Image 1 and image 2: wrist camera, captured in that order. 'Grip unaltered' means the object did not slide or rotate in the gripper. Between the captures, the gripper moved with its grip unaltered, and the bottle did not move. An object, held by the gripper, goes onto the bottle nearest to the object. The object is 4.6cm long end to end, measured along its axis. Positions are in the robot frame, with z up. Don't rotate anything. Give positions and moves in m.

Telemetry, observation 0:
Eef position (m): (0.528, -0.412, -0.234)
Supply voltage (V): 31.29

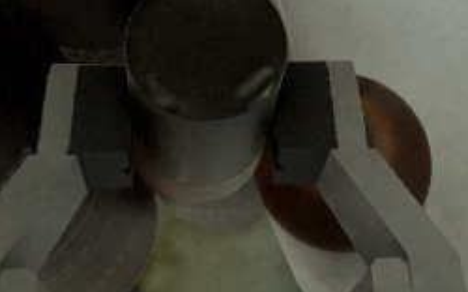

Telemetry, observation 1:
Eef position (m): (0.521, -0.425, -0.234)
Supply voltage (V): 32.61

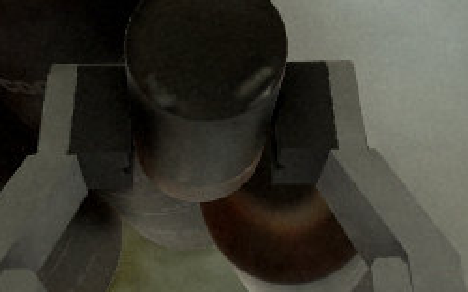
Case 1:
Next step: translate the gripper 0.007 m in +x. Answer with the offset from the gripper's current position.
(0.007, 0.000, 0.000)

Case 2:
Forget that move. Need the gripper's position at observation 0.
(0.528, -0.412, -0.234)
